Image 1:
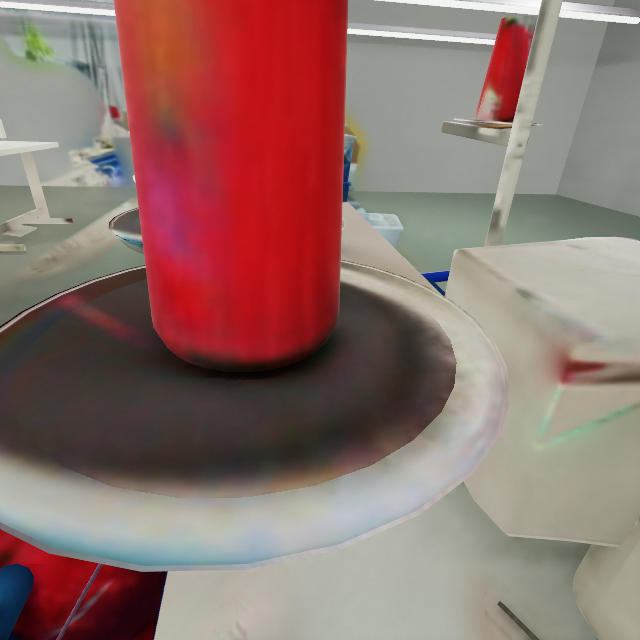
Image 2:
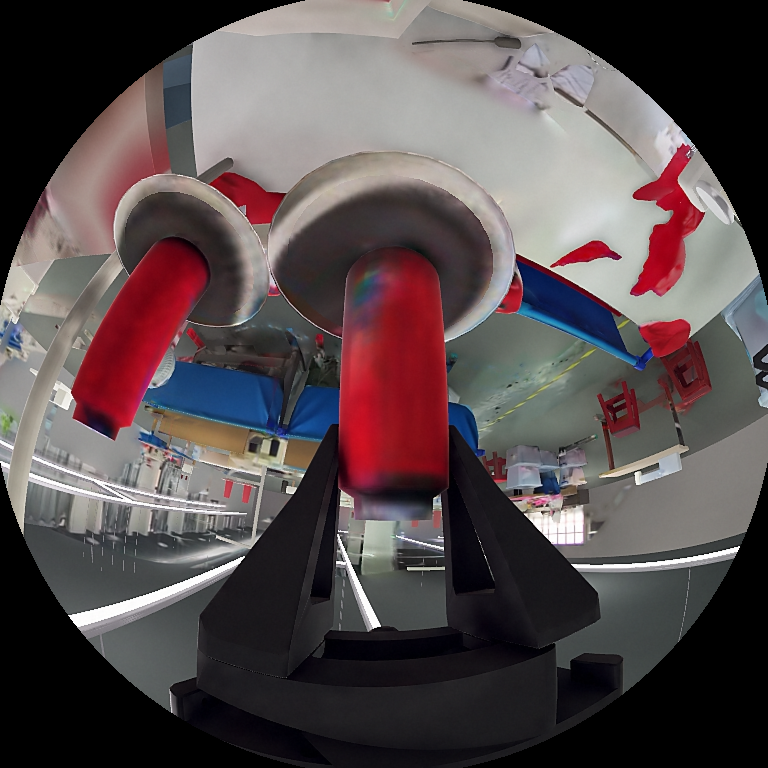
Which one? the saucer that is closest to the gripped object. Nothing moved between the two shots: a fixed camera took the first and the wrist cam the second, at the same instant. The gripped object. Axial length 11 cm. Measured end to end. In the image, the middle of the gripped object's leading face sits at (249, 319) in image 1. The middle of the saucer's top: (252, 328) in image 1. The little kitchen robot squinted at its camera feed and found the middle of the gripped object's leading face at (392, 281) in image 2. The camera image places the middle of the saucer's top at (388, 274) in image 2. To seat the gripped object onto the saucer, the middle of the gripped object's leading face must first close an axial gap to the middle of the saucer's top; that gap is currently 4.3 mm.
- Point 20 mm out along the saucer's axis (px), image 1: (249, 260)
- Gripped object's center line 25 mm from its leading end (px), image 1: (245, 228)
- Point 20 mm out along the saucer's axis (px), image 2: (385, 299)
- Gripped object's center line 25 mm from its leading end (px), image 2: (393, 316)
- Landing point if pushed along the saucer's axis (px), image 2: (393, 276)
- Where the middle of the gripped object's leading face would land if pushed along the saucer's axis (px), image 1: (250, 333)
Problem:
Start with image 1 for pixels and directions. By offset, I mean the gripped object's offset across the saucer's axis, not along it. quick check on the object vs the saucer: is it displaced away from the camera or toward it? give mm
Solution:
toward the camera, 2.7 mm
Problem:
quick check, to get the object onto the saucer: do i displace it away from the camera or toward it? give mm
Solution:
away from the camera, 2.7 mm
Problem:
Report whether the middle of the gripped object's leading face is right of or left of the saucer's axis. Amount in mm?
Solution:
0.8 mm left
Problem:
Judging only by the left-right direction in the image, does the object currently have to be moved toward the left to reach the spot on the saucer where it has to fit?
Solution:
No
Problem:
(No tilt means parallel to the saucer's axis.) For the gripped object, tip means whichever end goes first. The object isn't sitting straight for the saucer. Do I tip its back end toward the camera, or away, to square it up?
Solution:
Away
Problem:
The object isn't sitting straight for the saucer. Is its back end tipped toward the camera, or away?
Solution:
Toward
